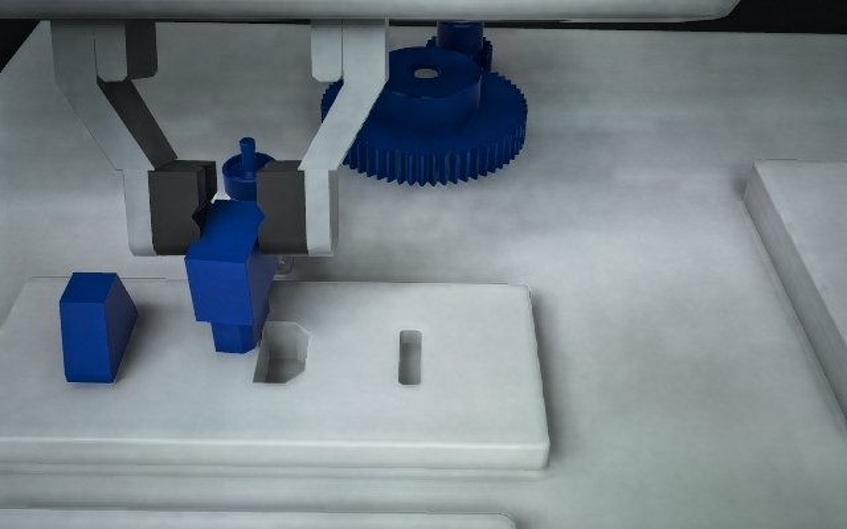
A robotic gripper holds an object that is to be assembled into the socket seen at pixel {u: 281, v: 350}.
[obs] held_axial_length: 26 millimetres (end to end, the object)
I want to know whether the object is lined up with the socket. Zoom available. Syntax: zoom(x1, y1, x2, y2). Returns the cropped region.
zoom(100, 160, 330, 390)
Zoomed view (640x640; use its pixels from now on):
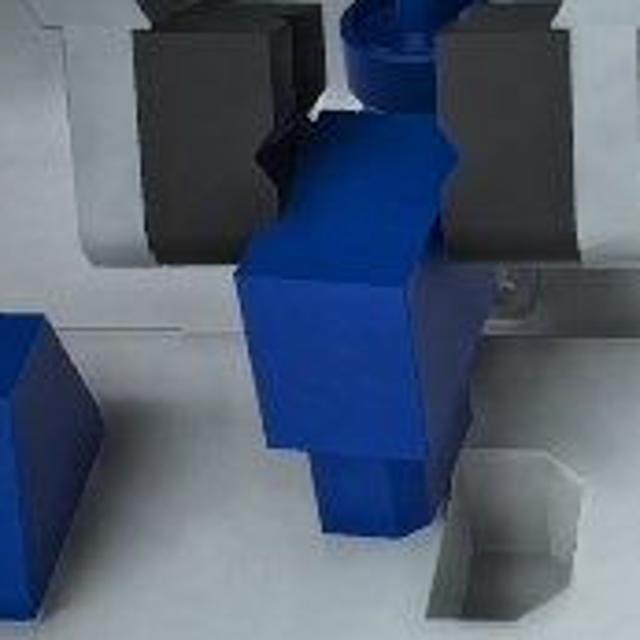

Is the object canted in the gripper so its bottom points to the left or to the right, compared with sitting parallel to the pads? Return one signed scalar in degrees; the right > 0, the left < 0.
0

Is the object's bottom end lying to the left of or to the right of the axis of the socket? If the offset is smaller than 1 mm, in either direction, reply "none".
left

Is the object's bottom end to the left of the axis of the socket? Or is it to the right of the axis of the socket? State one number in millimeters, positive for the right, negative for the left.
-7

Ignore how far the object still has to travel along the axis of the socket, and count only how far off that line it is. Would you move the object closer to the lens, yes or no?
Yes

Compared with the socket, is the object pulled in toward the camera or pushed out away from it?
Pushed out

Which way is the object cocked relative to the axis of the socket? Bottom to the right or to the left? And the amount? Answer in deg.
1 degree right

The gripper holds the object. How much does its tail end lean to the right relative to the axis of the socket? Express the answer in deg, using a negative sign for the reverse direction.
-1

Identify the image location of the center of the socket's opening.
[505, 529]

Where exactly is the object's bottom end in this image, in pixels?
[402, 465]

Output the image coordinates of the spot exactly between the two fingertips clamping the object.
[387, 267]

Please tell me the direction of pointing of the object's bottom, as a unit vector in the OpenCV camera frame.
[0.00, 0.79, 0.61]

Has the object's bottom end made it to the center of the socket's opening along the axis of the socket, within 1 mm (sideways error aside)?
yes

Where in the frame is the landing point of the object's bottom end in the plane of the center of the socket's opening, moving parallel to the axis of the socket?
[403, 470]

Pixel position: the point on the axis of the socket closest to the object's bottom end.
[504, 525]

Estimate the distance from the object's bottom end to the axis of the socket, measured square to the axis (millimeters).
11
